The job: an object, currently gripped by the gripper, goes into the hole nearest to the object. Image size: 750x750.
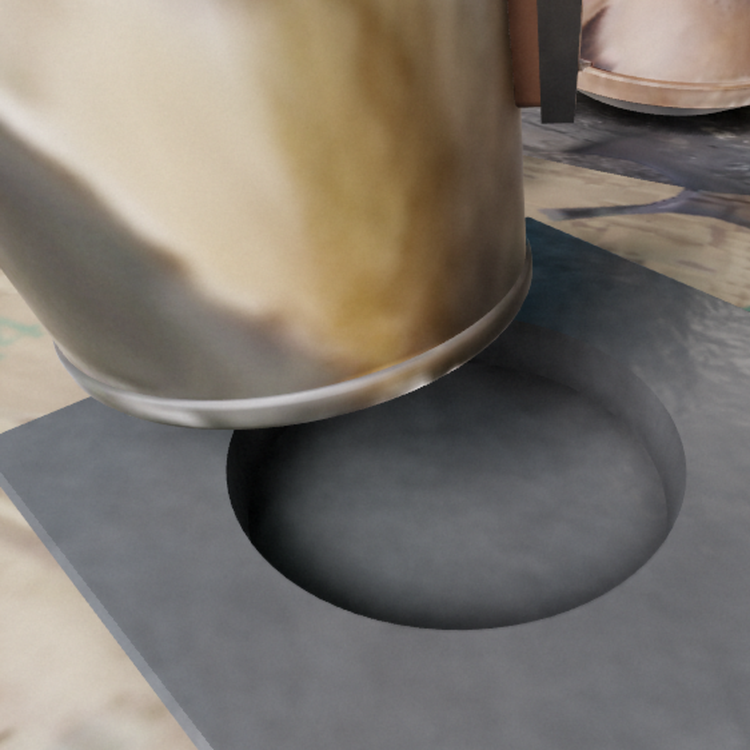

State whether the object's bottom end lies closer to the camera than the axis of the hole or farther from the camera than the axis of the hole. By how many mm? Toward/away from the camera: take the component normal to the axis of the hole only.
16 mm farther

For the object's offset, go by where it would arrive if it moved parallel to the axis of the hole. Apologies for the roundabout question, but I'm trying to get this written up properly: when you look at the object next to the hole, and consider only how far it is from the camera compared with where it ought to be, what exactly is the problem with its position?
It's too far from the camera

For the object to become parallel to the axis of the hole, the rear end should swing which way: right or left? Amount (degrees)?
6° right

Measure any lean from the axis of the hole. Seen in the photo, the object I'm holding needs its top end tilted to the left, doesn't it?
No

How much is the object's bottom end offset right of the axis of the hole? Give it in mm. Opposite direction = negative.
-21

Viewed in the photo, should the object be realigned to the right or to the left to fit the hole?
Right

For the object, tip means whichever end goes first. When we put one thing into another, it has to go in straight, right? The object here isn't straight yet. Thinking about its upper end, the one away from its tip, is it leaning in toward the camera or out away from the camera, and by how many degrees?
Out away from the camera, 2 degrees.
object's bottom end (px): (313, 294)
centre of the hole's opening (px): (464, 432)
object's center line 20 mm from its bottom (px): (264, 147)
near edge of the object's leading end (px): (304, 432)
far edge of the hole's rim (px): (437, 315)
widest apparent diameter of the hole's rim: 461 px
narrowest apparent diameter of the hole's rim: 314 px
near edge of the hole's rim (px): (507, 626)
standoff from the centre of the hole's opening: 16 mm
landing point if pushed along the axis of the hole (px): (331, 381)
